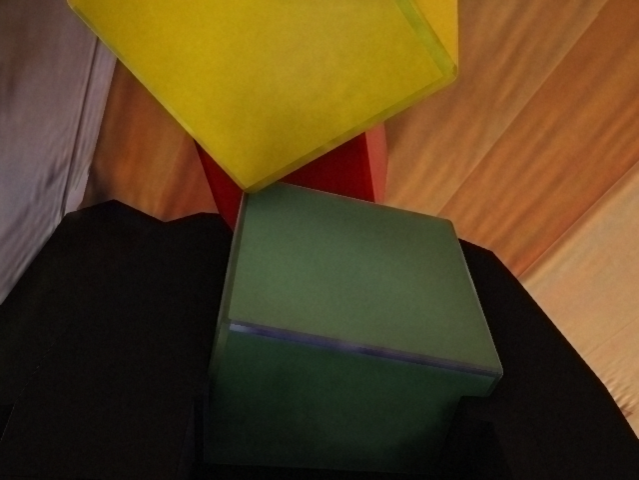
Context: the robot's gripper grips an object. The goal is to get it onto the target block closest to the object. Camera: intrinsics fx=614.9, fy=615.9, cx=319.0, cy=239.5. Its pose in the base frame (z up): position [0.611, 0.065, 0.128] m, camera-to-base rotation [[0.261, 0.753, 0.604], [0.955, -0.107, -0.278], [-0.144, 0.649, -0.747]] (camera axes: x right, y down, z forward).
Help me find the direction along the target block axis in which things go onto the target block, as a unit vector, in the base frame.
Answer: [0.00, 0.00, -1.00]
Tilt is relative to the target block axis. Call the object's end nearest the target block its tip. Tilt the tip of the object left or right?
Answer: Right
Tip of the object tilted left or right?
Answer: Left
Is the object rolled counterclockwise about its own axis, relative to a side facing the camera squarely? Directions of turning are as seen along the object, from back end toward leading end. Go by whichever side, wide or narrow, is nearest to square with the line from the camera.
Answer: No
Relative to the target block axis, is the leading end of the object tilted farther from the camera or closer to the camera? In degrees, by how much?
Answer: Farther, 7°
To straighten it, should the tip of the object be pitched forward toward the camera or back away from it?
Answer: The tip should be pitched forward toward the camera.
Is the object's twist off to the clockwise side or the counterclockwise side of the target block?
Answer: clockwise
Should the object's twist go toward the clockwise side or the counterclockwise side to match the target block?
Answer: counterclockwise
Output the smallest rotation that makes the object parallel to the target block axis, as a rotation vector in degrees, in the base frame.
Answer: [10, 3, 0]
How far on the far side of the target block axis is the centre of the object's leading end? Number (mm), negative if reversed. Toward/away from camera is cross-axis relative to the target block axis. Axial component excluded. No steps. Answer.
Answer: -3.2
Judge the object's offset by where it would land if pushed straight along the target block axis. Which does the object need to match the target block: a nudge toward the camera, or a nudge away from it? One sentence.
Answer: It needs a nudge away from the camera.
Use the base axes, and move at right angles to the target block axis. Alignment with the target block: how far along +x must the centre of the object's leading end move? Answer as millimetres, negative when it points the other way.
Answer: -1.4
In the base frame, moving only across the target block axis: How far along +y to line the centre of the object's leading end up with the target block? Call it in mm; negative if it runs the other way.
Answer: -9.9
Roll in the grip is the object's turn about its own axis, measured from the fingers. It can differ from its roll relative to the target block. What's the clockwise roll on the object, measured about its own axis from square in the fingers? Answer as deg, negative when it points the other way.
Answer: +9
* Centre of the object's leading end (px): [325, 277]
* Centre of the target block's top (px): [287, 188]
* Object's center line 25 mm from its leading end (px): [328, 415]
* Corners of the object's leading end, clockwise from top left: [246, 172], [454, 218], [387, 361], [211, 329]
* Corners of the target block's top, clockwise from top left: [184, 122], [360, 108], [380, 248], [229, 252]
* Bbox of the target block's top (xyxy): [184, 108, 380, 252]
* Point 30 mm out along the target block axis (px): [249, 312]
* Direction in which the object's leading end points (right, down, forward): [-0.01, -0.58, 0.81]
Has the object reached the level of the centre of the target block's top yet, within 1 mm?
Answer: No
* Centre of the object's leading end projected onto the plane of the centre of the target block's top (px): [343, 188]
